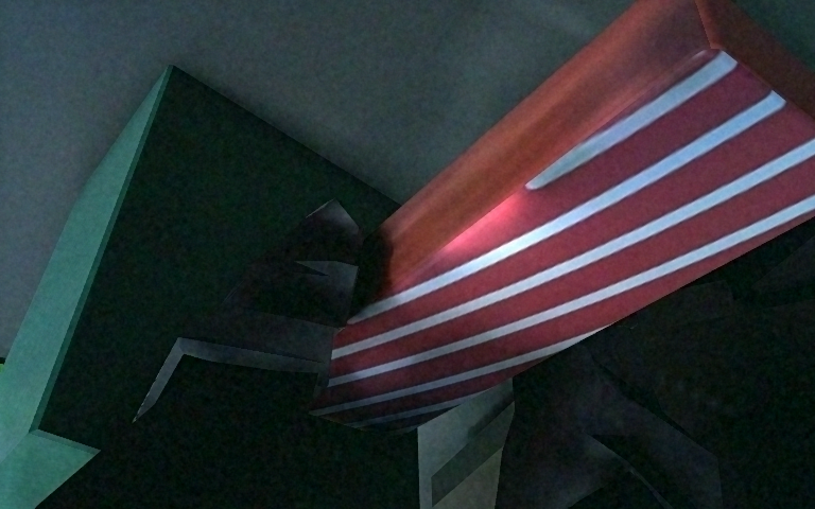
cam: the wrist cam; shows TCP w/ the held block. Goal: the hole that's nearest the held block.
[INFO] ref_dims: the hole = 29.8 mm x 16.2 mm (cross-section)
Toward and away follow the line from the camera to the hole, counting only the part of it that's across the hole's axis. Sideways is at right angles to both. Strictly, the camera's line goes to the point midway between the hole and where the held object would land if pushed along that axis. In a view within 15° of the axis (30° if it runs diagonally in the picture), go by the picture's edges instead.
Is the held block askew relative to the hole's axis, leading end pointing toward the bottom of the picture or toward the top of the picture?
up
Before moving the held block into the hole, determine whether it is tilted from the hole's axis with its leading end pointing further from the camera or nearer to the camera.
further
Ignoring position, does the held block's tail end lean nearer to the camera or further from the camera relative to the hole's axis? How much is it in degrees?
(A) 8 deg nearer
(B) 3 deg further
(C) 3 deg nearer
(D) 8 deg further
A
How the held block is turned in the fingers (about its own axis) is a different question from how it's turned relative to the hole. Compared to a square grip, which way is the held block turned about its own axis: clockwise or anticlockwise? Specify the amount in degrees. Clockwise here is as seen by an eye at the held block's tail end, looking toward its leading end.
8 deg anticlockwise
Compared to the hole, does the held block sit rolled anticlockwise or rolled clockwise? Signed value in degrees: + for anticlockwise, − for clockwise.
+3
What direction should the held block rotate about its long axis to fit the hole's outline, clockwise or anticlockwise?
clockwise
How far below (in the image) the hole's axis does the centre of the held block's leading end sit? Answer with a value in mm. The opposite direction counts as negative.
+2
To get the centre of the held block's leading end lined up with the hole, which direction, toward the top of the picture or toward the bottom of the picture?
up
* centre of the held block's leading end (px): (328, 385)
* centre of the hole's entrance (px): (309, 380)
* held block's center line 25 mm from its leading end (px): (428, 317)
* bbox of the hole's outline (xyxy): [216, 301, 384, 458]
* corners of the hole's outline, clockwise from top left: (233, 301), (384, 372), (384, 458), (216, 390)
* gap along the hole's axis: 3 mm
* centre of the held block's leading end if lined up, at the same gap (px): (320, 372)
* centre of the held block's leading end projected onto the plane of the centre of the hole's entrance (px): (318, 393)
